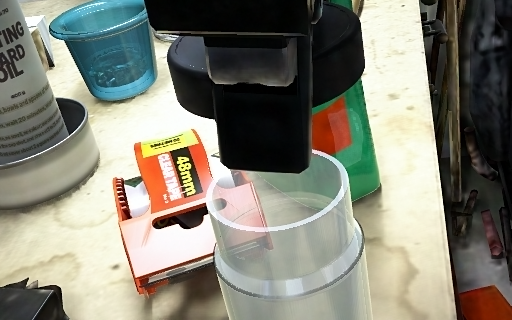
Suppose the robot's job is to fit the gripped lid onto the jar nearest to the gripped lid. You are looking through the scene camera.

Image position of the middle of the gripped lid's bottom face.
(269, 75)

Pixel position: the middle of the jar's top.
(276, 185)

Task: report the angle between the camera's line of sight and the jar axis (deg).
56°

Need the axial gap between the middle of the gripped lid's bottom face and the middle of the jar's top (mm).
30.9 mm

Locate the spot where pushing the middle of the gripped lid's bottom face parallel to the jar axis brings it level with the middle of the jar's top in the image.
(286, 171)

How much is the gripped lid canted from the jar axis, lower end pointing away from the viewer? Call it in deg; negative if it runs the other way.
-1

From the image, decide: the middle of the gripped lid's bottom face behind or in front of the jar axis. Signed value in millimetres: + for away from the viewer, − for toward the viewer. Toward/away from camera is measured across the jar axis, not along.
6.5

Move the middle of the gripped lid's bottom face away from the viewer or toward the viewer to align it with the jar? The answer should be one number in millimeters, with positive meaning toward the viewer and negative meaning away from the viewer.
6.5

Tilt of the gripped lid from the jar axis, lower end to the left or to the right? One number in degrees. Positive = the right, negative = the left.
0

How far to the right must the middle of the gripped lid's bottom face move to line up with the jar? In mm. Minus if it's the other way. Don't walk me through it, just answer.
-3.7

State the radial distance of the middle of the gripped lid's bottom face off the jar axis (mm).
7.5 mm
